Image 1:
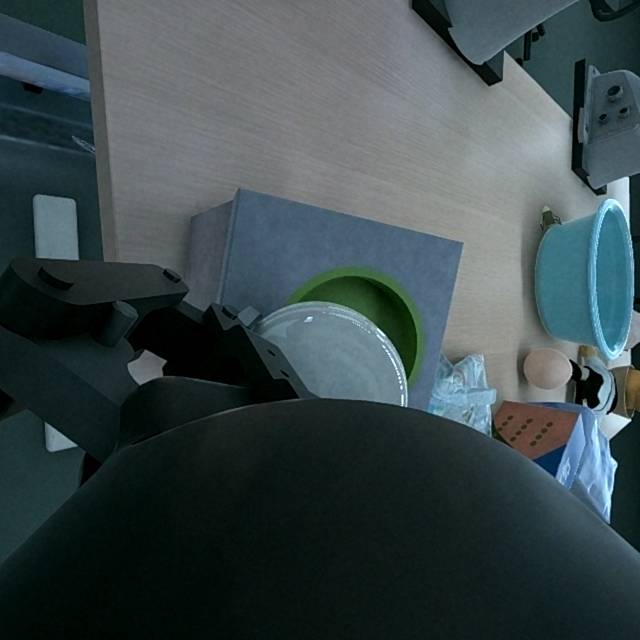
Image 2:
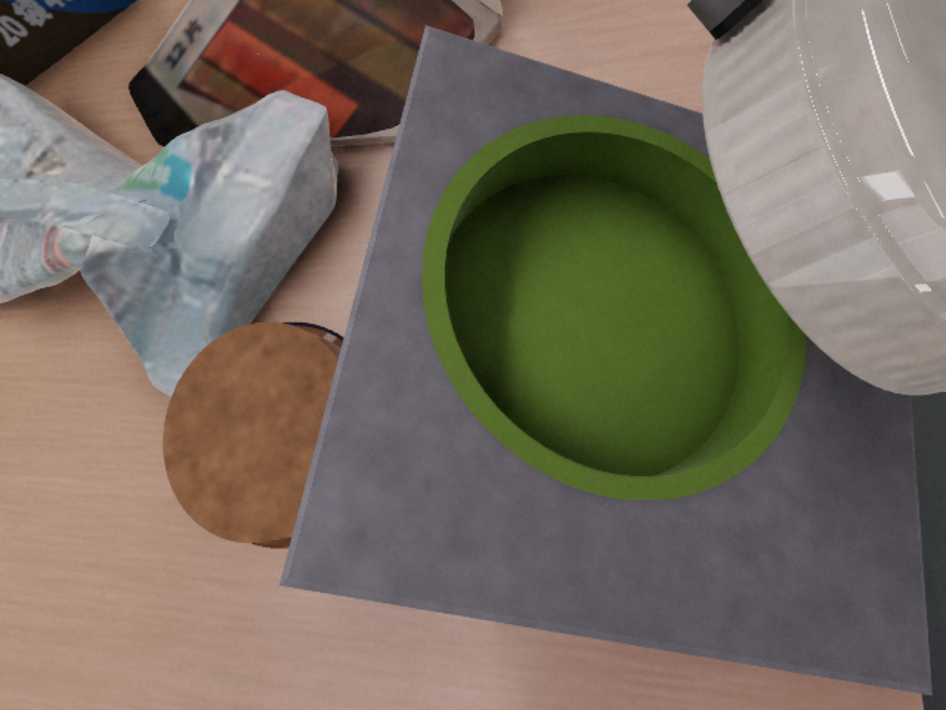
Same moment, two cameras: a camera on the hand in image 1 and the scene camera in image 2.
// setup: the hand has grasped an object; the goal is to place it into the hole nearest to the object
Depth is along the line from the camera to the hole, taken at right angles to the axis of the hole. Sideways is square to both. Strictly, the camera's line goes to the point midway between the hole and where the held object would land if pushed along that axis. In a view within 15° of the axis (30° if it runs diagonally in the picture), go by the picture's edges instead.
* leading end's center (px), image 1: [315, 384]
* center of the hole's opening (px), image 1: [351, 349]
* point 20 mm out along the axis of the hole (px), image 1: [366, 358]
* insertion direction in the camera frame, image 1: [-0.27, -0.13, 0.95]
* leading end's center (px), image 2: [853, 190]
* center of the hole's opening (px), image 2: [626, 289]
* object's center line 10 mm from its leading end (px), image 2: [918, 158]
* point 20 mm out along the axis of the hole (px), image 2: [678, 244]
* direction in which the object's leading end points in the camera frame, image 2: [-0.45, 0.26, 0.85]
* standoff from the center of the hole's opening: 30 mm
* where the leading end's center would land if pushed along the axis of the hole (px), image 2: [738, 267]
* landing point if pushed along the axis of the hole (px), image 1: [299, 366]

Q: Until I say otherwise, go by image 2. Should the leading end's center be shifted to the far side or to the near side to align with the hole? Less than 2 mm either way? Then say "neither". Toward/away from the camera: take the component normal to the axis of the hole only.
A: near side

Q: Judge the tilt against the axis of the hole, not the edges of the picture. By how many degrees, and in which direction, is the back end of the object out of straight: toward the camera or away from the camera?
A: 11.7°, away from the camera

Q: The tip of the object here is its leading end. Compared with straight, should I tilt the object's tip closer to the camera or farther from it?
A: Farther from the camera.

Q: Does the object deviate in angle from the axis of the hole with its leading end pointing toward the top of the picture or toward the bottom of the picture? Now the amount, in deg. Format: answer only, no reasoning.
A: 8.8 degrees up

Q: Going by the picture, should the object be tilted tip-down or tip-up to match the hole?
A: tip-down

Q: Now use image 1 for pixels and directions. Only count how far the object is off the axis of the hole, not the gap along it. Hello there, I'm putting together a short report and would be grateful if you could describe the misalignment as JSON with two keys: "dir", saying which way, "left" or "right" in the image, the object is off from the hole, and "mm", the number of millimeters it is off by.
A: {"dir": "left", "mm": 27}

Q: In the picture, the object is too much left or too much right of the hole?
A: Too much left
